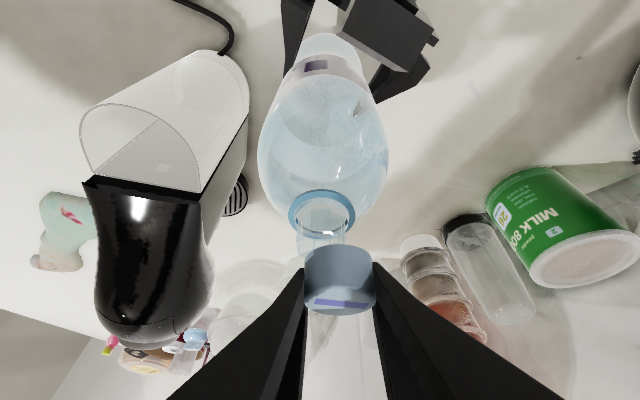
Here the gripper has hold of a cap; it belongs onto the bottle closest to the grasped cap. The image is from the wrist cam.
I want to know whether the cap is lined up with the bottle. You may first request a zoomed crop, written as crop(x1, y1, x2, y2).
crop(260, 210, 400, 350)
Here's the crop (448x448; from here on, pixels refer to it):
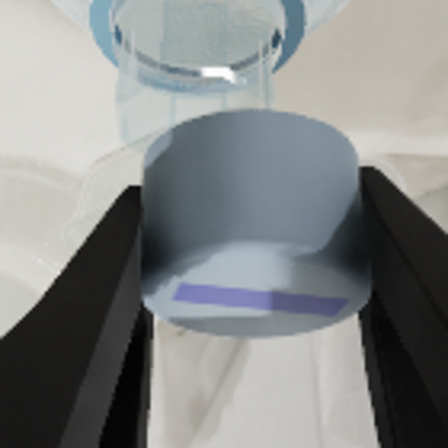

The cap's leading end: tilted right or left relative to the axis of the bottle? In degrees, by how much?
0°

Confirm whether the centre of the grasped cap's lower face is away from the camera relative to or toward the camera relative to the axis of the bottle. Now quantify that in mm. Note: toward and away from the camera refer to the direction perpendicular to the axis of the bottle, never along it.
away, 3.3 mm

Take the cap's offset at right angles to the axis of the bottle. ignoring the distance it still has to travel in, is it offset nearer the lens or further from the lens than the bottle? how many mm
further from the lens, 3.3 mm

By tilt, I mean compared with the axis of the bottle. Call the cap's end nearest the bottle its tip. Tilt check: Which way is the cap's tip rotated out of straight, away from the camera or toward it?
The tip is rotated 6° toward the camera.

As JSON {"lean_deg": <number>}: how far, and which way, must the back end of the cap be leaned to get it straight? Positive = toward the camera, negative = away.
{"lean_deg": 6}

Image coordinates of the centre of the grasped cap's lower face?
[249, 169]

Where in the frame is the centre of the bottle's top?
[195, 121]

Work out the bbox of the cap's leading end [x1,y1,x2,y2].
[142, 109, 358, 218]

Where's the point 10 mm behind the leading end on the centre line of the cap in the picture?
[253, 241]

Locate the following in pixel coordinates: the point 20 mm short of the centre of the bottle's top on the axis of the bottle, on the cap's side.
[192, 257]

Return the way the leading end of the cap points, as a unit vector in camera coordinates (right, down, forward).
[0.01, -0.73, 0.68]

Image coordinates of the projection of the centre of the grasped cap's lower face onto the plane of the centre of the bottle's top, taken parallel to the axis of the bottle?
[248, 136]

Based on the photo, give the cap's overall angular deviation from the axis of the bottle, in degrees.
6°
